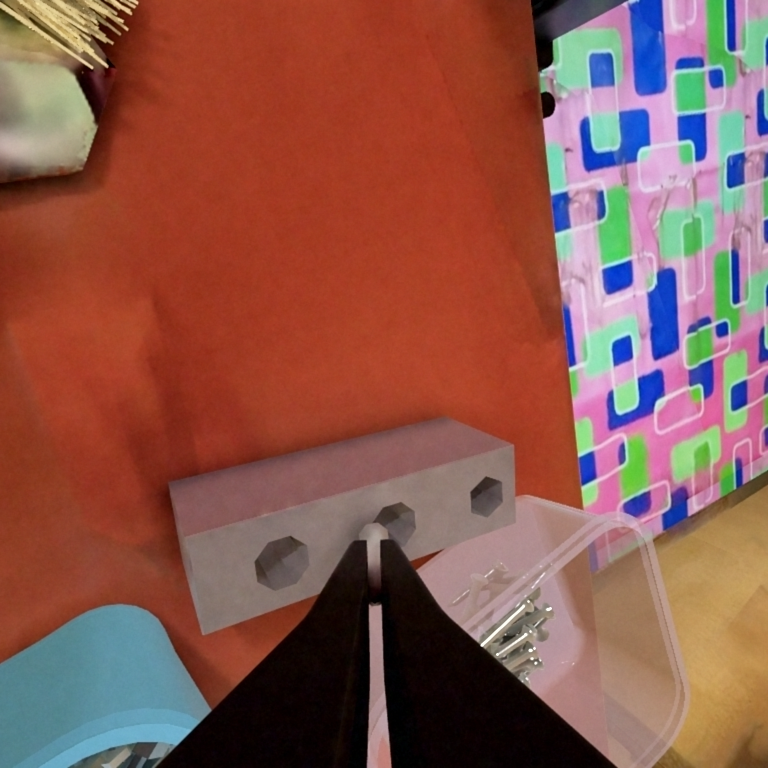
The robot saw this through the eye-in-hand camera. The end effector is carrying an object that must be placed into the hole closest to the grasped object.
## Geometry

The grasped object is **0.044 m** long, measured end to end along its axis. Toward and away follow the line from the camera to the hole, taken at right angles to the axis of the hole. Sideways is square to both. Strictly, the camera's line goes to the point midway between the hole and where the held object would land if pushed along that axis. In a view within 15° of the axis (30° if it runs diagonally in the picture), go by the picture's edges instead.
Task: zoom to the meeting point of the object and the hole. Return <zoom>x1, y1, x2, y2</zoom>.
<zoom>270, 410, 500, 640</zoom>
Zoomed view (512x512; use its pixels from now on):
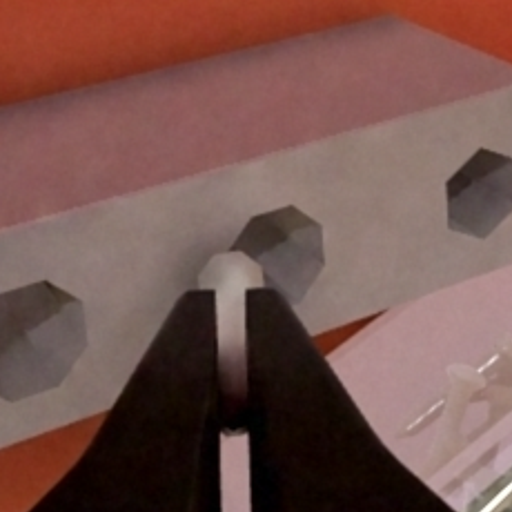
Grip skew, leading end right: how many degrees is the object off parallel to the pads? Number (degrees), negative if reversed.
0
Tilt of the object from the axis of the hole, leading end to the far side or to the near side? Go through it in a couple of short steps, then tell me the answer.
Leading end at (231, 282)
30 mm back along its center line: (232, 368)
If it were straight, that would be at (368, 415)
The difference has a component of 108.7 px to the near side
At about 8.22 px/mm, that's 108.7 / 8.22 = 13.2 mm
Its rear end leans asin(13.2 / 30) = 26° that way, so its leading end points to the far side
Answer: far side
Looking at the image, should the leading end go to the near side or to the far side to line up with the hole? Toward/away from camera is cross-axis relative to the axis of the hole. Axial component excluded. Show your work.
Leading end at (231, 282), hole at (275, 261)
Gap along the axis ≈ 2.7 mm
Pushed straight in, it lands at (221, 272)
Its miss has a component of 33.5 px to the near side
Scale that way ≈ 6.78 px/mm
Offset = 33.5 / 6.78 = 4.9 mm
Answer: far side
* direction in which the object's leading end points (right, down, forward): [-0.02, 0.02, 1.00]
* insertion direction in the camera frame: [-0.45, -0.18, 0.88]
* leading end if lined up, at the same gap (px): (286, 270)
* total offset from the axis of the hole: 7.3 mm
